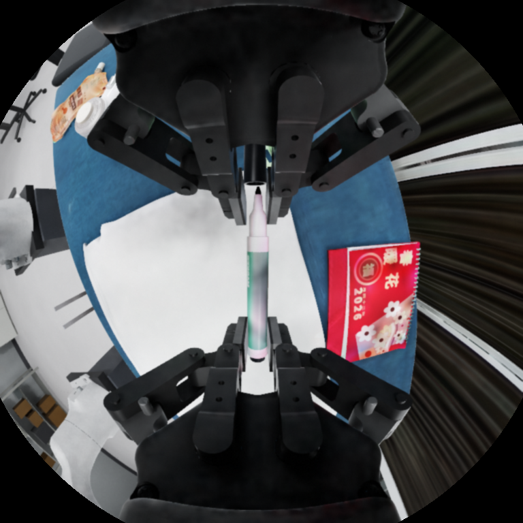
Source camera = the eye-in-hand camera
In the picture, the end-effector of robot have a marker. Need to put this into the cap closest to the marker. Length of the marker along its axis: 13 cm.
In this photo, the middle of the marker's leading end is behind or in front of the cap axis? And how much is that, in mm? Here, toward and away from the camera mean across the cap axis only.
Hard to tell from this view: somewhere between 9 mm in front and 7 mm behind. I'd look again from closer, or from another side.
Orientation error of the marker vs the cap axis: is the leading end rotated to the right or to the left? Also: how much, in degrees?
Right, 2°
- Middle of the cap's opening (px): (255, 183)
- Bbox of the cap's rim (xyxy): [246, 182, 264, 185]
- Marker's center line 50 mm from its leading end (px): (257, 259)
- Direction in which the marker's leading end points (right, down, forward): [0.01, -0.99, -0.14]
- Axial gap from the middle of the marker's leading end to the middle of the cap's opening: 2 mm
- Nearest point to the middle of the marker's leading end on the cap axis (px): (255, 186)
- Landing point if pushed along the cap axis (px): (258, 183)
